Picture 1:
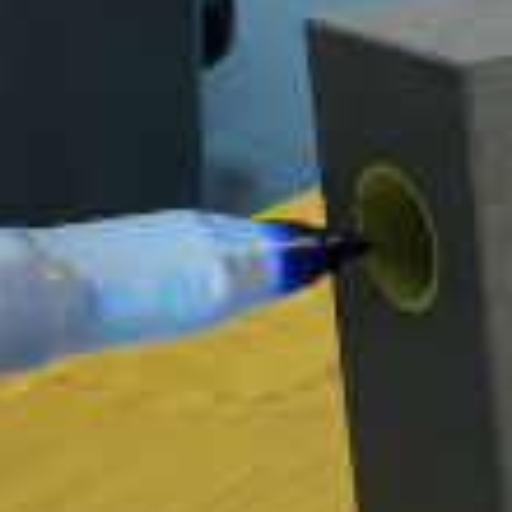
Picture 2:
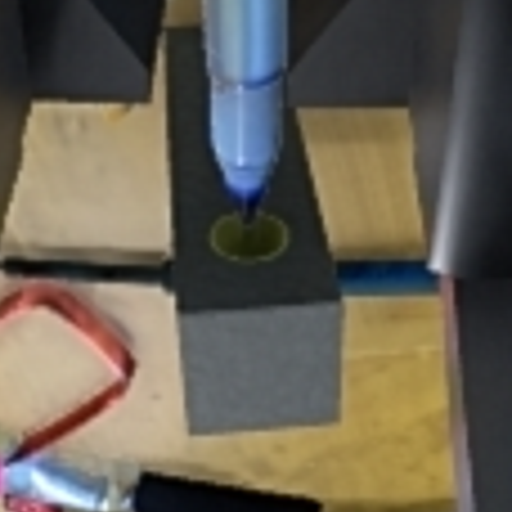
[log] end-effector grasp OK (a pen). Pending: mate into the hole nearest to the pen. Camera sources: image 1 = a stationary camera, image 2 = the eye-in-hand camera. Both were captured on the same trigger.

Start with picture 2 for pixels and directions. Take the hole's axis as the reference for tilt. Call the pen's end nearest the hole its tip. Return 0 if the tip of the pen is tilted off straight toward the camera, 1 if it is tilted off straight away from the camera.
1
